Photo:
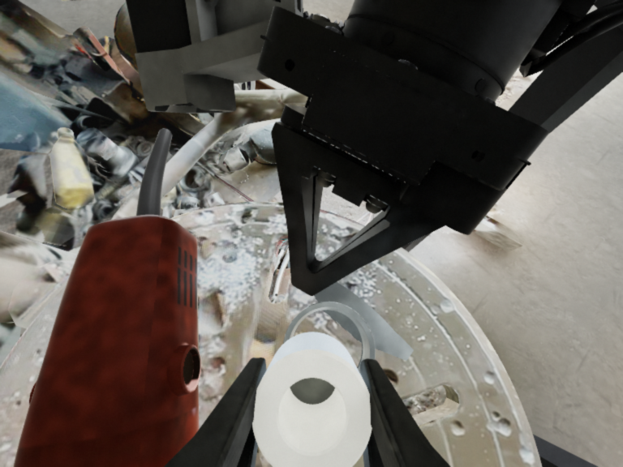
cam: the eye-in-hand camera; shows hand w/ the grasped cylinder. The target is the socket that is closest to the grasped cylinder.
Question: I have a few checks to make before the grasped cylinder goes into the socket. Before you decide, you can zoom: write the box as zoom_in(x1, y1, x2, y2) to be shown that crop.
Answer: zoom_in(170, 187, 450, 467)
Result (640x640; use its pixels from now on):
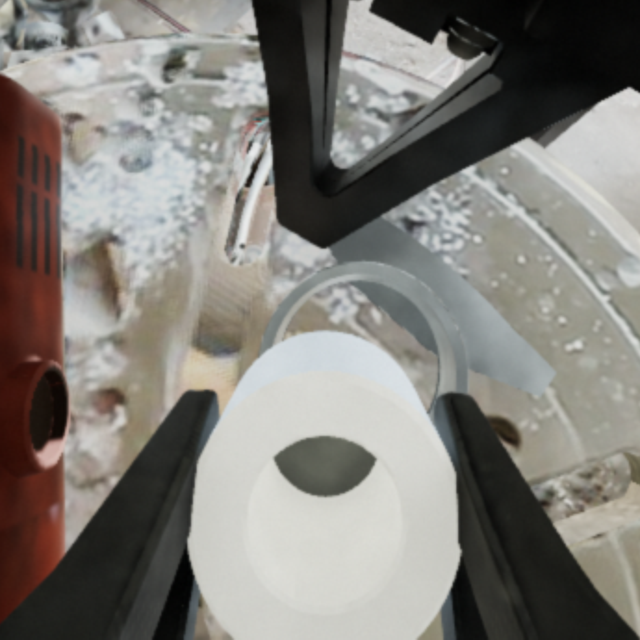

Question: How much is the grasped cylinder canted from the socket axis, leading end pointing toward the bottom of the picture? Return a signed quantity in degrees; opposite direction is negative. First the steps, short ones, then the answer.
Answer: Leading end at (325, 433)
30 mm back along its center line: (324, 513)
If it were straight, that would be at (321, 472)
The difference has a component of 42.0 px toward the bottom of the picture
At about 9.02 px/mm, that's 42.0 / 9.02 = 4.7 mm
Its tail end leans asin(4.7 / 30) = 9° that way, so its leading end points toward the top of the picture
So: -9

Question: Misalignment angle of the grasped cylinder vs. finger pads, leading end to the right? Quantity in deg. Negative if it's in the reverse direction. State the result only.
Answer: 0

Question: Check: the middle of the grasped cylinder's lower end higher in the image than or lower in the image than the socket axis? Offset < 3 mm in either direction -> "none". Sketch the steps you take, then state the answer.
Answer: Leading end at (325, 433), socket at (362, 370)
Gap along the axis ≈ 5.6 mm
Pushed straight in, it lands at (325, 428)
Its miss has a component of 58.3 px toward the bottom of the picture
Scale that way ≈ 5.95 px/mm
Offset = 58.3 / 5.95 = 9.8 mm
So: Lower
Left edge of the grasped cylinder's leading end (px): (226, 433)
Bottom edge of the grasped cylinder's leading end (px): (325, 543)
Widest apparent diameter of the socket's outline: 203 px
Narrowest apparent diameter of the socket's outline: 186 px
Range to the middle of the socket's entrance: 12.7 cm
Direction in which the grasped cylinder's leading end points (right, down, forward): [0.01, 0.18, 0.98]
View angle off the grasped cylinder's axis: 17 degrees
